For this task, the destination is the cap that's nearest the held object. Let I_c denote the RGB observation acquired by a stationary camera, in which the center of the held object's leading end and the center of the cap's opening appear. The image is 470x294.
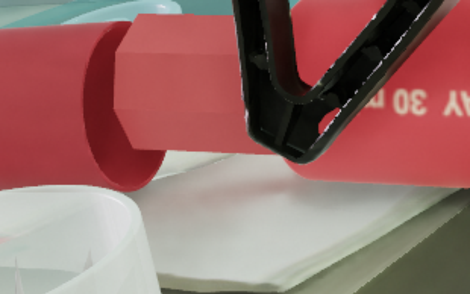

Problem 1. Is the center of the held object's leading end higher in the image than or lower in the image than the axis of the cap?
higher

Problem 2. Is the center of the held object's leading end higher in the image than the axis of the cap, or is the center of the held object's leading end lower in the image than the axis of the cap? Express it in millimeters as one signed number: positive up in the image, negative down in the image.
+4.7

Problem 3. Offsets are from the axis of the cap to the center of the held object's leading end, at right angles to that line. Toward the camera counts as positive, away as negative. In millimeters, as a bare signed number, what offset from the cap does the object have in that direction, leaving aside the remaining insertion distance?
-1.8

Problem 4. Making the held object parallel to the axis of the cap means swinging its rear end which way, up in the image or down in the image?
up

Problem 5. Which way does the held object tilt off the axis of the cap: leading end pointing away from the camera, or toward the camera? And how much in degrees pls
0 degrees

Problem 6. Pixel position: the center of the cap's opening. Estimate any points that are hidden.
x=127, y=106

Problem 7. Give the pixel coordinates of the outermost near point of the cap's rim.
x=83, y=108

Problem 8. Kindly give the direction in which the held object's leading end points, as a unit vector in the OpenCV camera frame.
[-0.84, -0.06, 0.54]

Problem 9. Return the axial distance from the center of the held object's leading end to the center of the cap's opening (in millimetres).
4.3 mm

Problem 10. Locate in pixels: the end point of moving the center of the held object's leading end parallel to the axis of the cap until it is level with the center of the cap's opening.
x=131, y=82

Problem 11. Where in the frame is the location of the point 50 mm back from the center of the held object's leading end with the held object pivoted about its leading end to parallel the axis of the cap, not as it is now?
x=376, y=72
